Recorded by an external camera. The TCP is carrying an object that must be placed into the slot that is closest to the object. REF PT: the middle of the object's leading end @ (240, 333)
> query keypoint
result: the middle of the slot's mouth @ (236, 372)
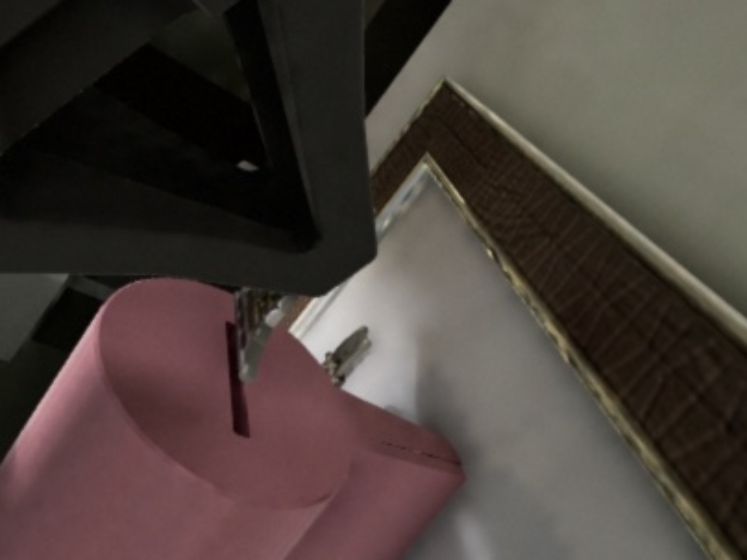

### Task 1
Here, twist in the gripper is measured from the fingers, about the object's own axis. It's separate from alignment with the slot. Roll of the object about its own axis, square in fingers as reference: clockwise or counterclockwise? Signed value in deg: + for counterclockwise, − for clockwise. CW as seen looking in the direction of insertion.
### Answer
-19

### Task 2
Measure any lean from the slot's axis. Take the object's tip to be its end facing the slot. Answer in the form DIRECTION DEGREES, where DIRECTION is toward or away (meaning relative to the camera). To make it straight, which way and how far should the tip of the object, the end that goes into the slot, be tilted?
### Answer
away 7

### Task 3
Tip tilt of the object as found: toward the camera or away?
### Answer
As found, the tip is tilted 7° toward the camera.

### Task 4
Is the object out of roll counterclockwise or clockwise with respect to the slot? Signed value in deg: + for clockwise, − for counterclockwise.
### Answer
6

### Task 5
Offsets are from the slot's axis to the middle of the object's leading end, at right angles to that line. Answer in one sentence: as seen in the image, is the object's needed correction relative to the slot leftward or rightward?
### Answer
Its needed correction is rightward.

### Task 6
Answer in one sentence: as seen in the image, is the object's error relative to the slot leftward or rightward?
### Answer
Its error is leftward.

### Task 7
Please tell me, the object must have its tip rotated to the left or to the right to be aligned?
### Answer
To the right.

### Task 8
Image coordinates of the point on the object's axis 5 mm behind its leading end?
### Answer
(255, 315)

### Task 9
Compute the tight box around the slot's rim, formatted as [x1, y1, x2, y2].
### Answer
[225, 321, 250, 439]

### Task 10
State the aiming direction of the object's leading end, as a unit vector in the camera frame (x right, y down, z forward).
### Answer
[-0.64, 0.76, 0.05]

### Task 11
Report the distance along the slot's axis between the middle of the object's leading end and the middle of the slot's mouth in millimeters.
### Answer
6.9 mm

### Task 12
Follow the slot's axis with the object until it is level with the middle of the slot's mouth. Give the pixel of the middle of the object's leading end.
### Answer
(221, 359)
